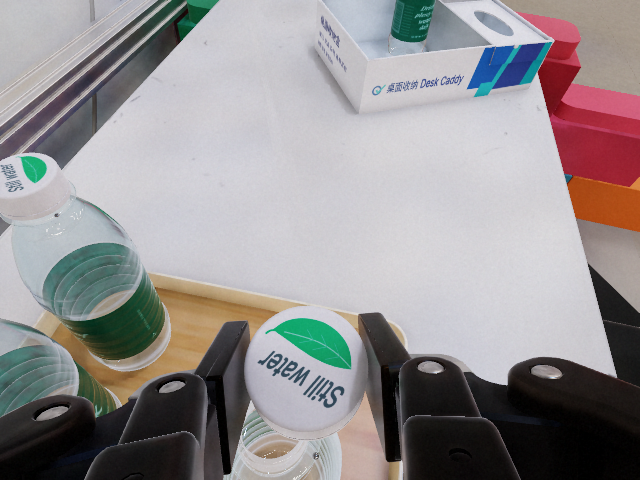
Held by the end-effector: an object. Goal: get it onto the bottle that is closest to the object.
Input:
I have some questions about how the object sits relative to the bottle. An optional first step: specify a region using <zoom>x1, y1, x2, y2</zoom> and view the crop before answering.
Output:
<zoom>170, 230, 420, 480</zoom>
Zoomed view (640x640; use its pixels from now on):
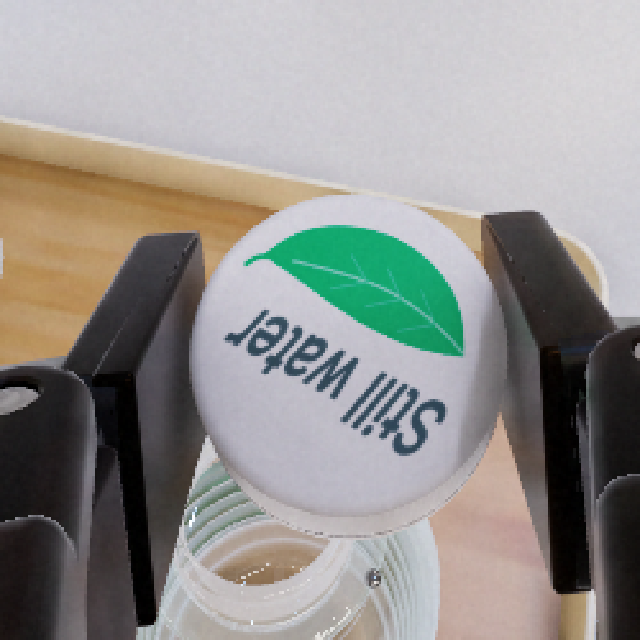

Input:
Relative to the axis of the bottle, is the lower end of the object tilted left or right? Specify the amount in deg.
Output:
Right, 3.8 degrees

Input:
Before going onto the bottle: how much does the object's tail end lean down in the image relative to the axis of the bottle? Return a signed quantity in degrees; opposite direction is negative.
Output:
+5.9

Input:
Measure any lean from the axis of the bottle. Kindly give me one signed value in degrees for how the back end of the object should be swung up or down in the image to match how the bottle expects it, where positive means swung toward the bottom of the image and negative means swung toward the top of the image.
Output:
-5.9°

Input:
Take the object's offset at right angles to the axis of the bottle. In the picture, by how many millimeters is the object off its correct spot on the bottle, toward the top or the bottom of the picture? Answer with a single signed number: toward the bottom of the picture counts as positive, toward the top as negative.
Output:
-5.8 mm

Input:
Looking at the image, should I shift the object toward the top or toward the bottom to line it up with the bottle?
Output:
Shift it toward the bottom of the image.

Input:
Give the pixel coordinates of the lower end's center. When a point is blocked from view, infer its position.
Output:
[352, 376]

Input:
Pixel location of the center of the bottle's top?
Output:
[259, 488]

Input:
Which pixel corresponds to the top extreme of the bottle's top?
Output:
[267, 387]

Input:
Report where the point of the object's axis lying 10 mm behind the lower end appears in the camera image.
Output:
[349, 353]

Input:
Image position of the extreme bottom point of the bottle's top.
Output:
[251, 603]

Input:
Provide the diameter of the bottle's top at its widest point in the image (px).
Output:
218 px

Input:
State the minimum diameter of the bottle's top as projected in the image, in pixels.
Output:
200 px

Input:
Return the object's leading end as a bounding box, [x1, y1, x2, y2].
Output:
[205, 236, 499, 540]

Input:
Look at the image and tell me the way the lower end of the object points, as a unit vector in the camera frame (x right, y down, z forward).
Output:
[0.00, 0.53, 0.85]

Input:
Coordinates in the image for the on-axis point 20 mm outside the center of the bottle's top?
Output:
[254, 442]

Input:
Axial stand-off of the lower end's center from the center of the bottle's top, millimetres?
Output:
Can't tell exactly when looking along the axis: about 14 to 30 mm. A look from the side would help.

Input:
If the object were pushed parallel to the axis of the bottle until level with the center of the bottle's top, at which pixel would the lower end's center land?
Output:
[344, 443]
